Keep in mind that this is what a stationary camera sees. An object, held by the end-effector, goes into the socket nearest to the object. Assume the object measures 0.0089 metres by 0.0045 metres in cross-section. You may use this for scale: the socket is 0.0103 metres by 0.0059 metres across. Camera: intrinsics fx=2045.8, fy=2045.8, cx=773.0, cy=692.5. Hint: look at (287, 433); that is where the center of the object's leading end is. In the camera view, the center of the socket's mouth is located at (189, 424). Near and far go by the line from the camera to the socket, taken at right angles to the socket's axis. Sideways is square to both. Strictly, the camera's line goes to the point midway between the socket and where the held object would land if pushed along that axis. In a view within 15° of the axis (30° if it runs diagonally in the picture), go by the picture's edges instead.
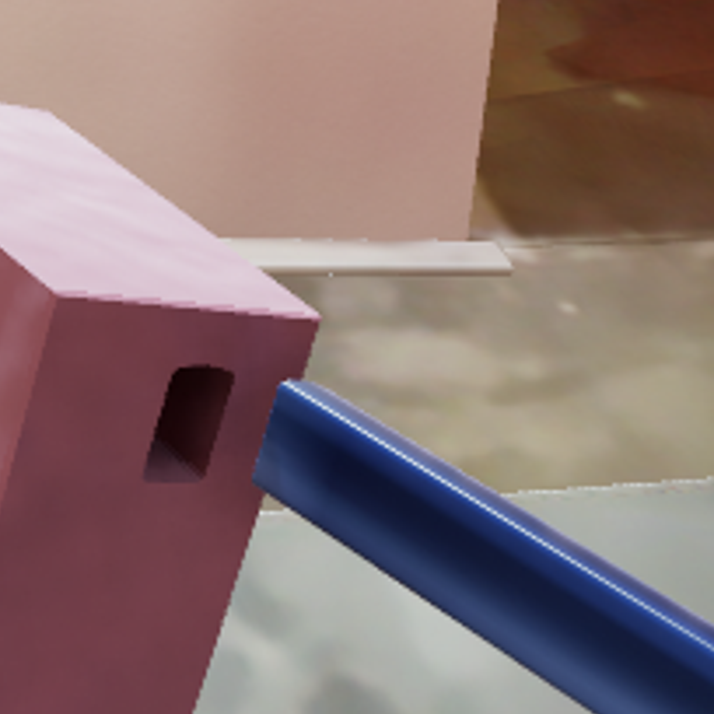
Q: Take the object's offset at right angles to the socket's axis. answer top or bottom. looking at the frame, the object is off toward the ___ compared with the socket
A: top

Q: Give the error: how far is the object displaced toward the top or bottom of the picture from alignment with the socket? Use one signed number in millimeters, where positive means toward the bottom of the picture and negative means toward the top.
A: -4.3 mm

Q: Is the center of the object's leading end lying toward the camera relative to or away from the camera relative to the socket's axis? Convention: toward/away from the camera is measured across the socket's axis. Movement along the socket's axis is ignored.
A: Away

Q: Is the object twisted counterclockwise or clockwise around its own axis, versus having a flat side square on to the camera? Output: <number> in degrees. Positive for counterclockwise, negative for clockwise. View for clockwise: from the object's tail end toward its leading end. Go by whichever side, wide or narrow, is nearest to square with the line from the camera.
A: 21

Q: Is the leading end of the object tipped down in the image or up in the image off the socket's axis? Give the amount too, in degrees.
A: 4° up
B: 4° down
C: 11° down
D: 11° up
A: B

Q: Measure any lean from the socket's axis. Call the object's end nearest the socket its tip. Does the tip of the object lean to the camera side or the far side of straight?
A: It leans to the far side, by 4°.
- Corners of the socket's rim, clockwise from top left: (175, 363), (238, 367), (202, 483), (139, 482)
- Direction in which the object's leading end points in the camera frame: [-0.71, -0.44, 0.55]
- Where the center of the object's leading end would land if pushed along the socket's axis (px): (238, 393)
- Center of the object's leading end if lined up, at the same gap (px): (237, 465)
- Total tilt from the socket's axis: 6°
